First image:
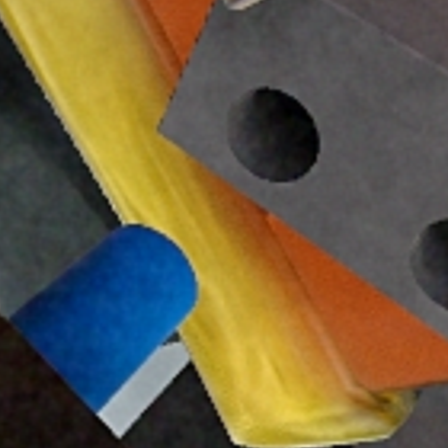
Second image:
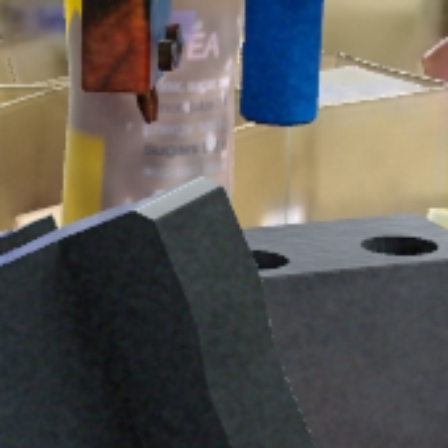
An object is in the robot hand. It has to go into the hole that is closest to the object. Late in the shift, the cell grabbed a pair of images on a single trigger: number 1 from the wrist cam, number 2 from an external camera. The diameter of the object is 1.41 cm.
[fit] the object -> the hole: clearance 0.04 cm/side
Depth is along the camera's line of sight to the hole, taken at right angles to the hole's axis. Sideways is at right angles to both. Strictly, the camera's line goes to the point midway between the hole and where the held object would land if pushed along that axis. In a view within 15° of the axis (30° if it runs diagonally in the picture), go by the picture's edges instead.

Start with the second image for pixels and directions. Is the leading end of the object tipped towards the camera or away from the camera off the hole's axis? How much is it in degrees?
0 deg
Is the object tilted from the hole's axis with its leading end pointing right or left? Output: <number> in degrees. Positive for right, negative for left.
-1
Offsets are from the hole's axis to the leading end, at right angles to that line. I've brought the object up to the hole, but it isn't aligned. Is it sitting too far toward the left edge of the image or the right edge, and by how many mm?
The right edge, 4.6 mm
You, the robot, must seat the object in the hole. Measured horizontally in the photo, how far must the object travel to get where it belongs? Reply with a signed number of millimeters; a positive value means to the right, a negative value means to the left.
-4.6 mm
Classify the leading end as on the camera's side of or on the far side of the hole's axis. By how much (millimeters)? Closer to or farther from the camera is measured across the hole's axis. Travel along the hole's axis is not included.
camera's side, 7.3 mm
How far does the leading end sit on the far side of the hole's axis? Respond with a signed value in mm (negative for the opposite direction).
-7.3
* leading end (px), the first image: (152, 270)
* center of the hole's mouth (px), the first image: (270, 135)
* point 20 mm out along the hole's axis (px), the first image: (204, 191)
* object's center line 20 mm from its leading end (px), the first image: (58, 359)
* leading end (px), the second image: (278, 119)
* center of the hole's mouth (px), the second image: (249, 260)
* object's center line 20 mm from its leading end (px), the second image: (283, 10)
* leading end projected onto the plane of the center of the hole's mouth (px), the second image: (273, 270)
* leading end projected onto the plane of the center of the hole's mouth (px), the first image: (252, 180)
